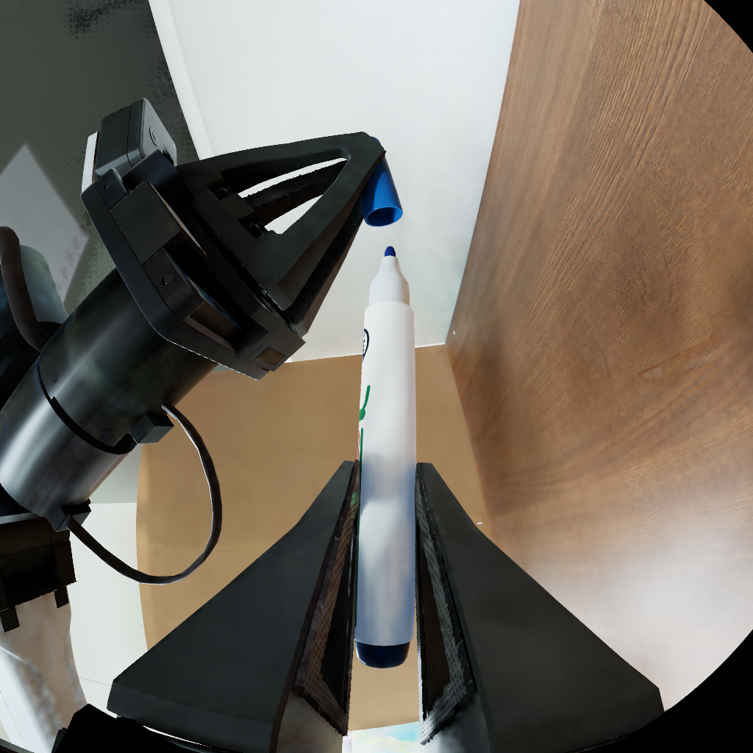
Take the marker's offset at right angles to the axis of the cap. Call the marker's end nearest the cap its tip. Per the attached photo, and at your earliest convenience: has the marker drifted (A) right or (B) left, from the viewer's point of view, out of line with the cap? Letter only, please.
B
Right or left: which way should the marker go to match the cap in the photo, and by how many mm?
Right, 1 mm
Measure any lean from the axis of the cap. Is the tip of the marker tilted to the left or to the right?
The tip is tilted to the right.
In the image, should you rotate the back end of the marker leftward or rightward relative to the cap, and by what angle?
Rightward, 11°
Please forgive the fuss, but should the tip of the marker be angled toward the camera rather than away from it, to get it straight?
Yes
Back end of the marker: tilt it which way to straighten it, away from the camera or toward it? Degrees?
Away from the camera, 17°
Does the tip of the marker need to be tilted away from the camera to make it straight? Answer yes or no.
no
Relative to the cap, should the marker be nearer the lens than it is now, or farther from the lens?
Farther
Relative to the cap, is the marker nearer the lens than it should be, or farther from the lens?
Nearer
